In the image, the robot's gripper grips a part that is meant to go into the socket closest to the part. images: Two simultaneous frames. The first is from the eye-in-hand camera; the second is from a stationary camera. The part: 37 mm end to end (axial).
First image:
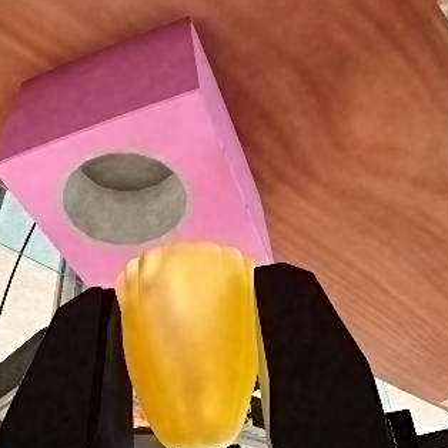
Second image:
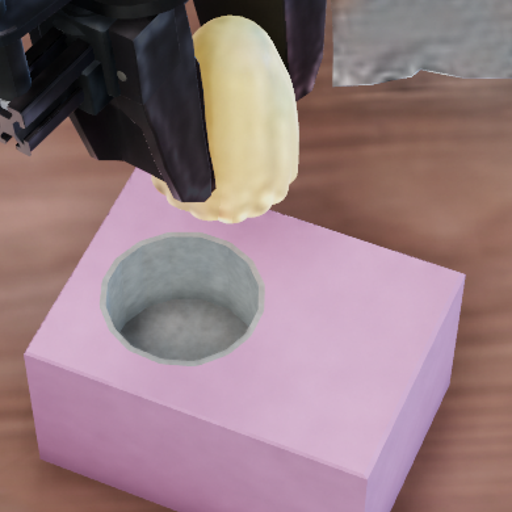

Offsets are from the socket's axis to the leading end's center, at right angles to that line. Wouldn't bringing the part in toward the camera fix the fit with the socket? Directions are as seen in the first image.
No
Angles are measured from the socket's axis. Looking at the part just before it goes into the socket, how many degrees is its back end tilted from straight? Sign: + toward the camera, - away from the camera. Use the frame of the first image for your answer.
-5.1°
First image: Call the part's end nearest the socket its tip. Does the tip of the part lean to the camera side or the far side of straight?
It leans to the camera side, by 5.1°.
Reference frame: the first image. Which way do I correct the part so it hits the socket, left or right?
left
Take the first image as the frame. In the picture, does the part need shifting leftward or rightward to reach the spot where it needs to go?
It needs shifting leftward.
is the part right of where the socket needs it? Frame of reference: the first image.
yes
